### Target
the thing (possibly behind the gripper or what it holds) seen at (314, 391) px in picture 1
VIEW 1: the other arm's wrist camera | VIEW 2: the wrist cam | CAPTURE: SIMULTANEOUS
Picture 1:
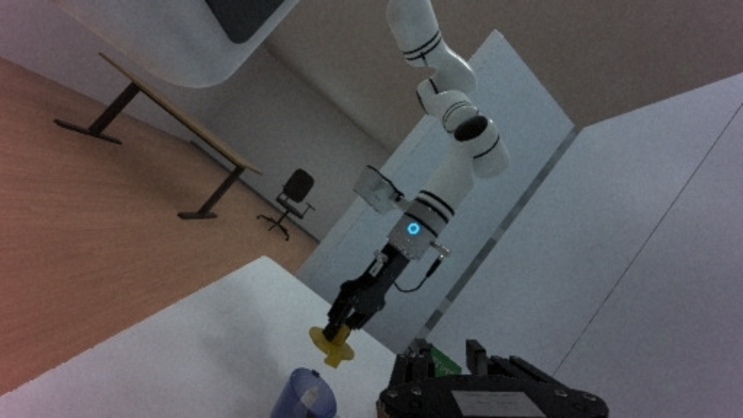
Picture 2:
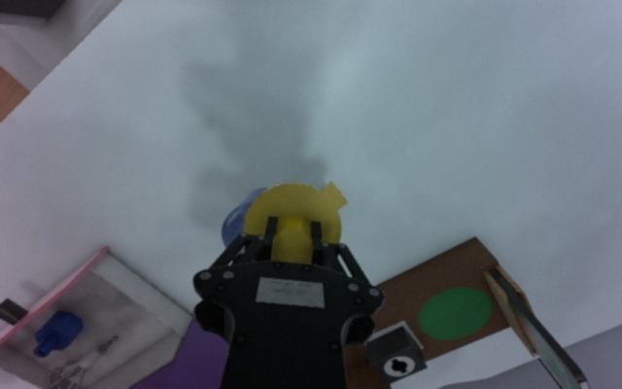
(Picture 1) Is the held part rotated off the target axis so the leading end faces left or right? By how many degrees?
Right, 9°
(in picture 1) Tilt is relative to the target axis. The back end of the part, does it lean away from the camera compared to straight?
Yes
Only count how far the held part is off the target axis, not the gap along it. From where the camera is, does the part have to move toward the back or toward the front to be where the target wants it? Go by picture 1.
front
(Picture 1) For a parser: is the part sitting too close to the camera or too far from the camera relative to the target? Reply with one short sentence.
It is too far from the camera.
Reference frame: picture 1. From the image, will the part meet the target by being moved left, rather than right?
No
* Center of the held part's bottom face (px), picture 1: (327, 350)
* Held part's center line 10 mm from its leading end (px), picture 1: (331, 342)
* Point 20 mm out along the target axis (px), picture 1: (325, 377)
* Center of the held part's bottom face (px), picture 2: (293, 225)
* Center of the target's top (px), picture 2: (260, 236)
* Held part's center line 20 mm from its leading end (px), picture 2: (292, 235)
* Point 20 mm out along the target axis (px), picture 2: (257, 250)
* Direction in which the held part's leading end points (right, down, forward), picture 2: [-0.04, -0.27, 0.96]
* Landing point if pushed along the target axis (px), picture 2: (294, 206)
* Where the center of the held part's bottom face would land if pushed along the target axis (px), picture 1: (313, 367)
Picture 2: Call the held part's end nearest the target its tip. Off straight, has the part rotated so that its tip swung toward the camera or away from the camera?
Away from the camera
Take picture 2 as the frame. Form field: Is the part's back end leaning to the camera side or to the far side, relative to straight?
The back end leans 10° to the camera side.
